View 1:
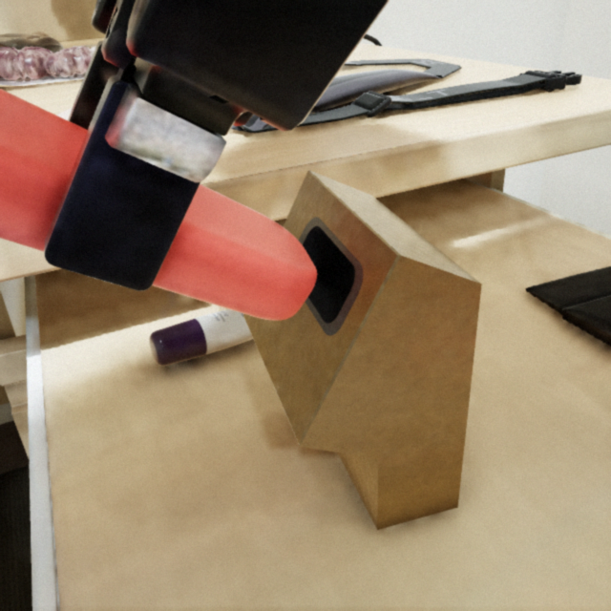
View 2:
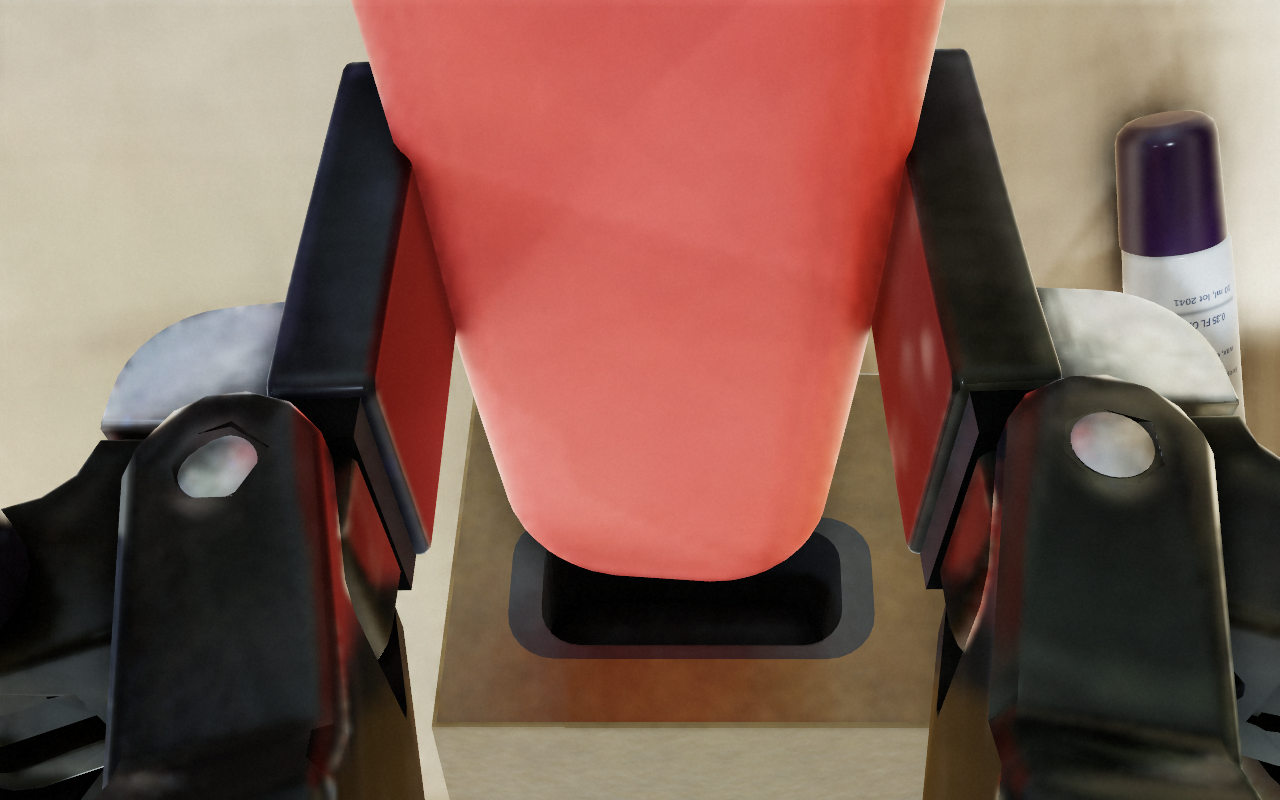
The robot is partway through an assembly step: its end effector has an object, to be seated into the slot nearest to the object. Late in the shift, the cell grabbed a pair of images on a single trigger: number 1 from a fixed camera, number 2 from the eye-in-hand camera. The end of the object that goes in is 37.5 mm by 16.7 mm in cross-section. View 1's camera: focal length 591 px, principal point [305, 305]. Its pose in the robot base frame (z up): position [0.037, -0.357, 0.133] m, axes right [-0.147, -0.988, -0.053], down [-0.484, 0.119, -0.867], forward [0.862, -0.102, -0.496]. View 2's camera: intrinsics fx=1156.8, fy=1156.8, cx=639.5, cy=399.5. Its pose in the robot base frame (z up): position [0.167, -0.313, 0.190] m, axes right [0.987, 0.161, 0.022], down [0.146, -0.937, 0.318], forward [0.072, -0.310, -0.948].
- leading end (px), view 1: [299, 278]
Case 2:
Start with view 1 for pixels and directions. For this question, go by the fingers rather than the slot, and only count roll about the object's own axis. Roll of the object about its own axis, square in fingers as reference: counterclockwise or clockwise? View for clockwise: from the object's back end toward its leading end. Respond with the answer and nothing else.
clockwise
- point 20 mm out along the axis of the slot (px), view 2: [701, 486]
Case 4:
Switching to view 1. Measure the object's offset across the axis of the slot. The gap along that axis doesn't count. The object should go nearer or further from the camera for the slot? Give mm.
Further, 2 mm.
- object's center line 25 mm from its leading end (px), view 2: [665, 415]
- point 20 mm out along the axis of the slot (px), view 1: [259, 251]
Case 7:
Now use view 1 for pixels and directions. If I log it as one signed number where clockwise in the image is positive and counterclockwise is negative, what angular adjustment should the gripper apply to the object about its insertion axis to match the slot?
-6°
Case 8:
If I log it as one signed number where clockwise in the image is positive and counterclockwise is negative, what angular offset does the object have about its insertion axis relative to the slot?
6°
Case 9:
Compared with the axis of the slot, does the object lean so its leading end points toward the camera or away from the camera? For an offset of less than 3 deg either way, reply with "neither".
away
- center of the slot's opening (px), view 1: [321, 270]
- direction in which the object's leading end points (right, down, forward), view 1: [0.80, 0.30, 0.52]
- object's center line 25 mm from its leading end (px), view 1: [222, 247]
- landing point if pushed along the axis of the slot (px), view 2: [668, 564]
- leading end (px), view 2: [669, 533]
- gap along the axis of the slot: 7 mm
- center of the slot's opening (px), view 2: [693, 584]
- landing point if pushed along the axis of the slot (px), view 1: [320, 284]
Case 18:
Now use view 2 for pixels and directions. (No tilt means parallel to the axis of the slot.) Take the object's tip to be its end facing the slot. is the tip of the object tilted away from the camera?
yes
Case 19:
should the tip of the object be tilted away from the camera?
no
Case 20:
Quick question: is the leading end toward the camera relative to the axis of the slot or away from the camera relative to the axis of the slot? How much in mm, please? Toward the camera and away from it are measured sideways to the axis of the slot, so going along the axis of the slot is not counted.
3 mm away
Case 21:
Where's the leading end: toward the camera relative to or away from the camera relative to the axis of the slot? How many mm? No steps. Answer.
3 mm away
